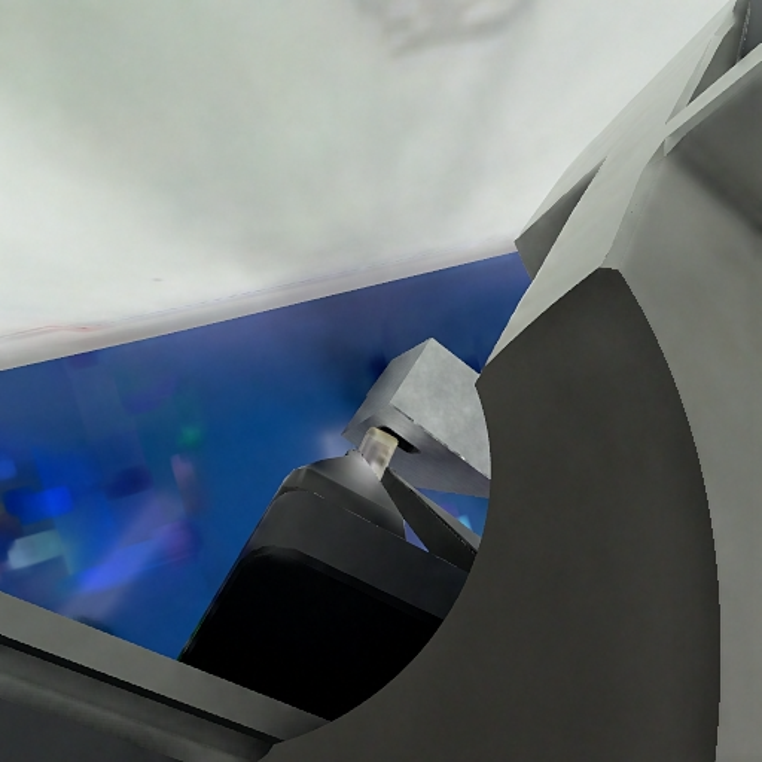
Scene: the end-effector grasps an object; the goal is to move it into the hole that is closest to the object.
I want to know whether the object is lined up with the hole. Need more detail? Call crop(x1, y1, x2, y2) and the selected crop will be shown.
crop(300, 360, 450, 510)
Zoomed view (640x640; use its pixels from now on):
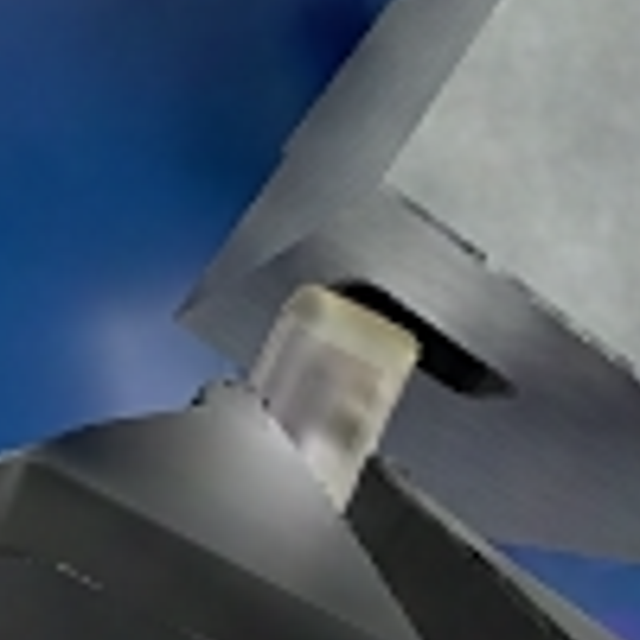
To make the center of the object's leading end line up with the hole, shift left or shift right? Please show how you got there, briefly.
Leading end at [357, 312], hole at [415, 341]
Gap along the axis ≈ 1.0 mm
Pushed straight in, it lands at [362, 304]
Its miss has a component of 64.7 px left
Scale that way ≈ 9.66 px/mm
Offset = 64.7 / 9.66 = 6.7 mm
Answer: Right
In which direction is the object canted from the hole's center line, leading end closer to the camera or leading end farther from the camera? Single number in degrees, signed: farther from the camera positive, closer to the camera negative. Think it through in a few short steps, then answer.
If it were straight, the object would be seen about 74° from end-on
It's seen about 75° from end-on
Its back end leans 75 - 74 = 1° farther from the camera, so its leading end points closer to the camera
Answer: -1
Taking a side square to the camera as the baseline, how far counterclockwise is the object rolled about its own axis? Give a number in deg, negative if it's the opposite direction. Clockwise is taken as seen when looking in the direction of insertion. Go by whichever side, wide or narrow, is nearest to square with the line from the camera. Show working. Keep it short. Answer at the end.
Across its leading end, its midline runs from [297, 281] to [417, 343]
Square to the camera, that would run from [296, 283] to [418, 342]
So it's rolled about 7° clockwise
Answer: -7
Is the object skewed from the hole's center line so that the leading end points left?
Yes
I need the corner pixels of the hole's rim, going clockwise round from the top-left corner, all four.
[320, 296], [364, 277], [520, 390], [460, 398]
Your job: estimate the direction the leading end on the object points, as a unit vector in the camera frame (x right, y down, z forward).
[0.42, -0.81, 0.42]
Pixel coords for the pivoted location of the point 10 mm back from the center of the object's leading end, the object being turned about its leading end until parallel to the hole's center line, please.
[306, 394]
